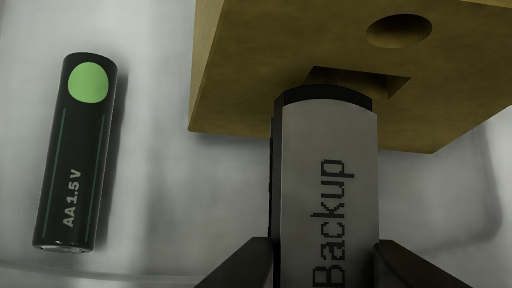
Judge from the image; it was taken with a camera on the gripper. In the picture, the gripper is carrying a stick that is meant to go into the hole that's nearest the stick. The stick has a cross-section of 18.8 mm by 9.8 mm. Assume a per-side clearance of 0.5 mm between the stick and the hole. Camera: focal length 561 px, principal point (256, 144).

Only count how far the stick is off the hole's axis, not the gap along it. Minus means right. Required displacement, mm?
-6.1 mm

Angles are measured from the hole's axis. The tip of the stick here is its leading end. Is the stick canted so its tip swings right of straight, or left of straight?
Right

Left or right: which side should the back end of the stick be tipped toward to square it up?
Right

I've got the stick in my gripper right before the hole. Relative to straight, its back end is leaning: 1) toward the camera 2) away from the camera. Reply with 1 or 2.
2
